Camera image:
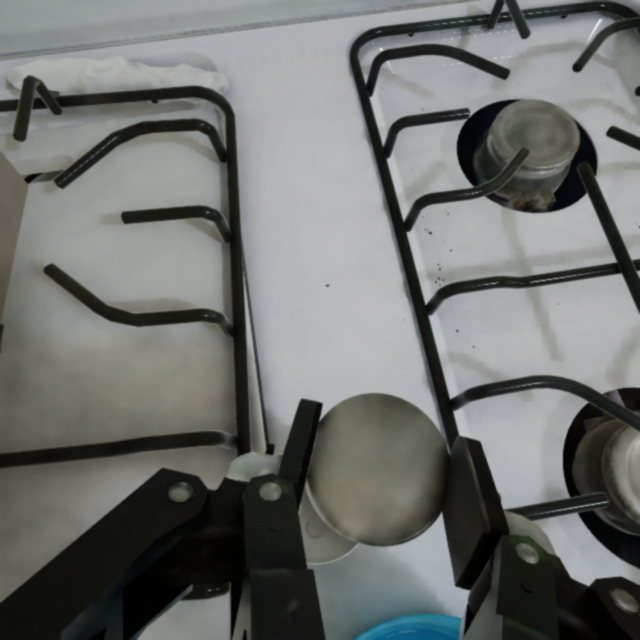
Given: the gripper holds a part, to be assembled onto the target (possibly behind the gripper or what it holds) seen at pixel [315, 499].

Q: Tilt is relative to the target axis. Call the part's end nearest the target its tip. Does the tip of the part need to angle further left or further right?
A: Further right

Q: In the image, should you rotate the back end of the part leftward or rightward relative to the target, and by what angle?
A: Leftward, 5.2°

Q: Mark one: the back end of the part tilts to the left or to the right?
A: right

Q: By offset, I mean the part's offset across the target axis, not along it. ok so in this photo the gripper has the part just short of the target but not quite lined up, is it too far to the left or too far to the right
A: too far to the right

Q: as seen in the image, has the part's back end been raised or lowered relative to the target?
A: it's been raised.

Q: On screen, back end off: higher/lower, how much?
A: Higher, 3.1°

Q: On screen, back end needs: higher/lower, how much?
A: Lower, 3.1°

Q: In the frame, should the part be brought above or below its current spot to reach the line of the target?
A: Below
